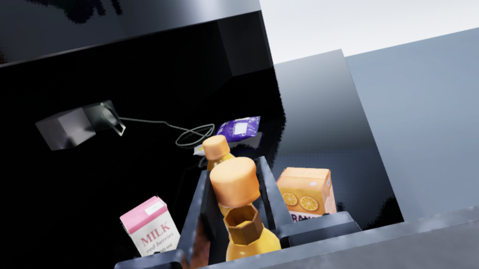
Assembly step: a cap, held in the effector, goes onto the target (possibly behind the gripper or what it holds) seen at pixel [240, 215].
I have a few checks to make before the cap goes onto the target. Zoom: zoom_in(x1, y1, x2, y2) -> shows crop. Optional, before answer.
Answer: zoom_in(180, 140, 300, 260)
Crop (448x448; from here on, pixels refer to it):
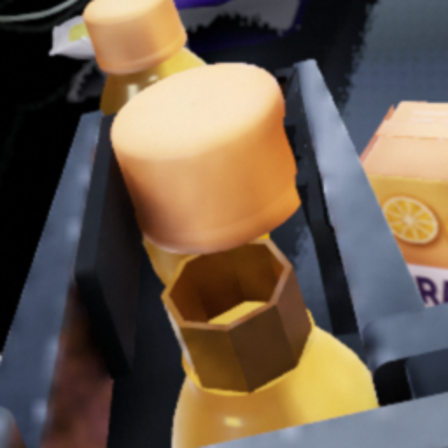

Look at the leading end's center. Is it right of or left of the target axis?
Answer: right

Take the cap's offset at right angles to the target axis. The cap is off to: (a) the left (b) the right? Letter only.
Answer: b

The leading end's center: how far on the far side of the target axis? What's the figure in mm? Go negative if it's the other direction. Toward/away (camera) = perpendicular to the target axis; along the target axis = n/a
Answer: -5

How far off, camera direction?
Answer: 5 mm too close to the camera.
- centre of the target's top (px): [225, 280]
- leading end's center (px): [222, 196]
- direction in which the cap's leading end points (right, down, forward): [0.27, 0.90, 0.35]
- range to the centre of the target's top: 19.2 cm
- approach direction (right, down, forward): [0.27, 0.89, 0.37]
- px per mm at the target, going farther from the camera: 3.4
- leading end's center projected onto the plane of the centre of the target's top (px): [254, 288]
